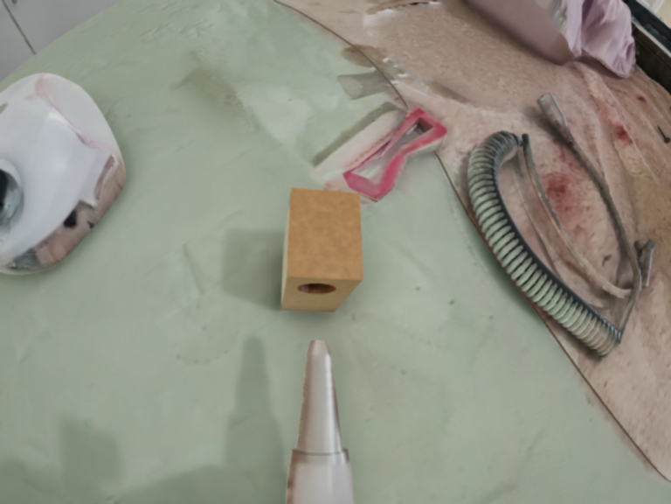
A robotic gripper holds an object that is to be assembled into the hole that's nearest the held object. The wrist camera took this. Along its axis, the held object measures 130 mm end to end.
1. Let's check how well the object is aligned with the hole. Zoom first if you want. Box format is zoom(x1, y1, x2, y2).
zoom(190, 240, 440, 490)
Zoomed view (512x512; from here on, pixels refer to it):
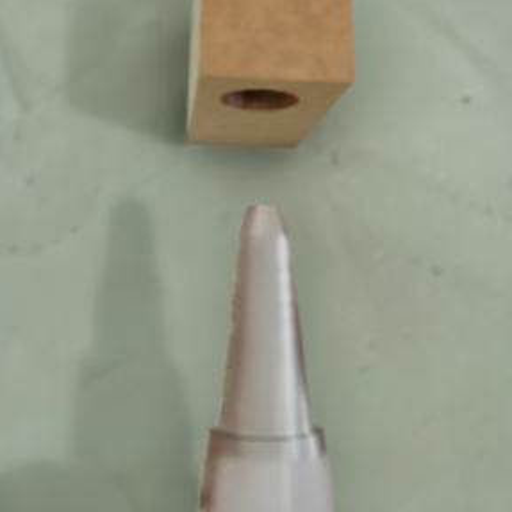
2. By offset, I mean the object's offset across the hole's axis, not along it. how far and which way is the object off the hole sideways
1 mm right
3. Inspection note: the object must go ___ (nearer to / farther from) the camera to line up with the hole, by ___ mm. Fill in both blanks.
Farther from, 3 mm
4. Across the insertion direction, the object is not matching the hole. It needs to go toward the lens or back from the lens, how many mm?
Back from the lens, 3 mm.
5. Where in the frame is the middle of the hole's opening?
[259, 100]
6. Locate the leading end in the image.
[263, 206]
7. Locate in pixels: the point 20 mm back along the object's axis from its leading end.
[263, 334]
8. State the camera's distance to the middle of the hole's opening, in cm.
11.7 cm
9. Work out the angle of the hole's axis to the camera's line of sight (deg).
74
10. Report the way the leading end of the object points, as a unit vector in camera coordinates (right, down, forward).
[-0.01, -0.93, 0.37]
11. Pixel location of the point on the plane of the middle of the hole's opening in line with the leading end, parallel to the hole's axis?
[263, 95]
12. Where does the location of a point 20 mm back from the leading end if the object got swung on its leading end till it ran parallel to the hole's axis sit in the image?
[263, 334]
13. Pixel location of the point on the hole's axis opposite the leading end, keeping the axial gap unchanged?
[258, 209]
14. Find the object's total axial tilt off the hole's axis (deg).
1
